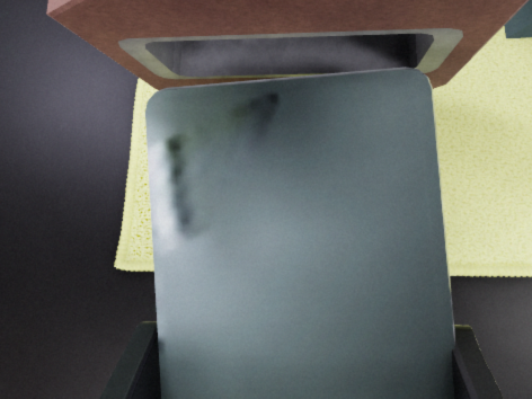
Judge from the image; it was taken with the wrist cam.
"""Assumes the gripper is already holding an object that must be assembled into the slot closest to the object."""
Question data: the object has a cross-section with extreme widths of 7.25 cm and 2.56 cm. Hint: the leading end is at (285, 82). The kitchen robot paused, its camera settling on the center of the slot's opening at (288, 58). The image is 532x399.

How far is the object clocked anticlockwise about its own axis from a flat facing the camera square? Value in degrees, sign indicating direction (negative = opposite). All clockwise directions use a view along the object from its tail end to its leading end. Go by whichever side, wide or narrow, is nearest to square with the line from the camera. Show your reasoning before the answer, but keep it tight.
Across its leading end, its midline runs from (165, 93) to (412, 72)
Square to the camera, that would run from (162, 92) to (410, 73)
So it's rolled about 4° anticlockwise
Answer: 4

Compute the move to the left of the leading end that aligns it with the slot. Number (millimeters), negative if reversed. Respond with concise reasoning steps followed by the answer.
Leading end at (285, 82), slot at (288, 58)
Gap along the axis ≈ 8.4 mm
Pushed straight in, it lands at (286, 53)
Its miss has a component of 1.8 px to the left
Scale that way ≈ 3.55 px/mm
Offset = 1.8 / 3.55 = 0.5 mm
Answer: -0.5

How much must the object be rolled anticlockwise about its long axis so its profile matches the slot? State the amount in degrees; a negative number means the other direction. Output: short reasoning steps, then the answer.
Across its leading end, its midline runs from (165, 93) to (412, 72)
Matched to the slot, that would run from (166, 93) to (413, 71)
So it's rolled about 1° clockwise
Answer: 1

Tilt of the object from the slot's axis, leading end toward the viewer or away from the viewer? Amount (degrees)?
Toward, 8 degrees

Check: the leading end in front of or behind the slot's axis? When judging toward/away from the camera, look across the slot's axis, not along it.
In front

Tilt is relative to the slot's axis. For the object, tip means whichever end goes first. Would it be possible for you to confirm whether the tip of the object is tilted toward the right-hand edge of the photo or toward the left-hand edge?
It is tilted toward the left-hand edge.

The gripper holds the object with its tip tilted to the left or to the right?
The tip is tilted to the left.

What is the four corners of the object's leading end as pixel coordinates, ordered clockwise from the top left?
(147, 87), (424, 63), (403, 79), (179, 98)

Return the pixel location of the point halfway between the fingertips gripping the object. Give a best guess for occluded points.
(306, 319)

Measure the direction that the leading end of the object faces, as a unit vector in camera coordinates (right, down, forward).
[-0.07, -1.00, 0.05]

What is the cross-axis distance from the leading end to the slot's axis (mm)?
3.5 mm
